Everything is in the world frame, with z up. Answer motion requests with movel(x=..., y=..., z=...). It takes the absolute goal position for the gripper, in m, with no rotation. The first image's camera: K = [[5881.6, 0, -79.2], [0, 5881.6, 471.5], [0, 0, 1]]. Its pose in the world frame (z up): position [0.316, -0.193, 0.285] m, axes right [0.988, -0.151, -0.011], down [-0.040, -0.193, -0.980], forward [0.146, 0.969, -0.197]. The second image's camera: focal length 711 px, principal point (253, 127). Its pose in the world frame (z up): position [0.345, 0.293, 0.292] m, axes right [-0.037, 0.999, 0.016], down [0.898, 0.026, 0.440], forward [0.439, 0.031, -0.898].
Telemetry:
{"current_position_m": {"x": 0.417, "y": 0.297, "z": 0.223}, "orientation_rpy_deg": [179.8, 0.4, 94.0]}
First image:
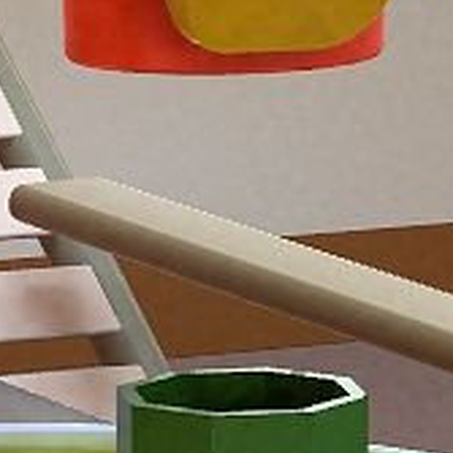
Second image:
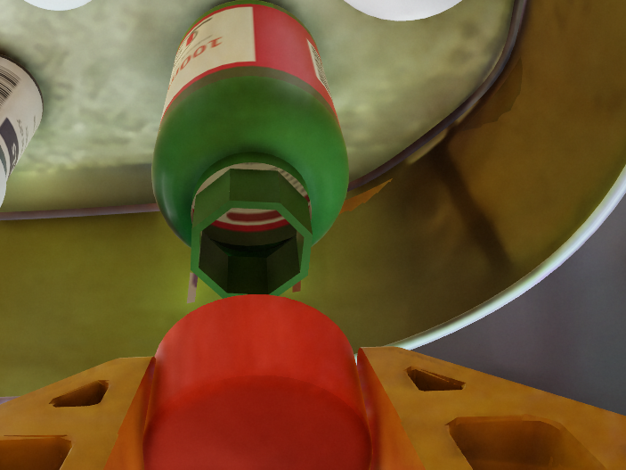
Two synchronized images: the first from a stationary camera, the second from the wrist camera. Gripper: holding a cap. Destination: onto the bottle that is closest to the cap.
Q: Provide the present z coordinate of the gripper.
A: 0.223
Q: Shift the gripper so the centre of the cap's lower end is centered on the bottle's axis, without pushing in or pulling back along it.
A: movel(x=0.419, y=0.297, z=0.223)
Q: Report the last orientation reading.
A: [179.8, 0.4, 94.0]
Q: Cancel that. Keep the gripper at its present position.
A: movel(x=0.417, y=0.297, z=0.223)
